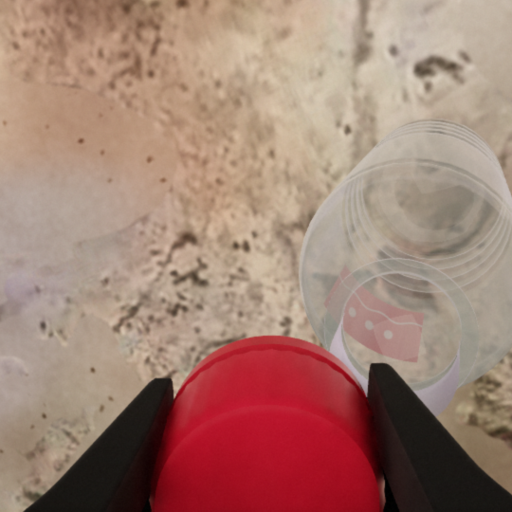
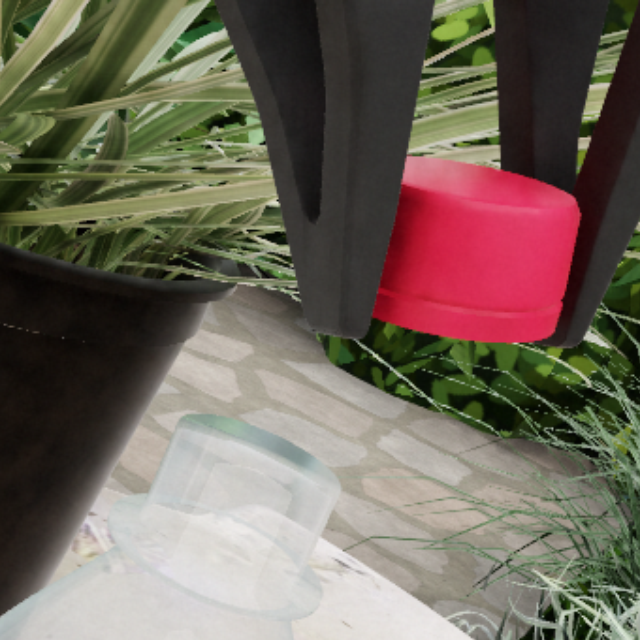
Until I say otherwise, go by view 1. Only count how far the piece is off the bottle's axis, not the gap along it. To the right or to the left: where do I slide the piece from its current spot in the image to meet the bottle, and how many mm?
To the right, 15.7 mm
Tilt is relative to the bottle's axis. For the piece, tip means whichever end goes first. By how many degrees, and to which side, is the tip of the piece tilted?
14° to the left
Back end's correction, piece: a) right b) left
b
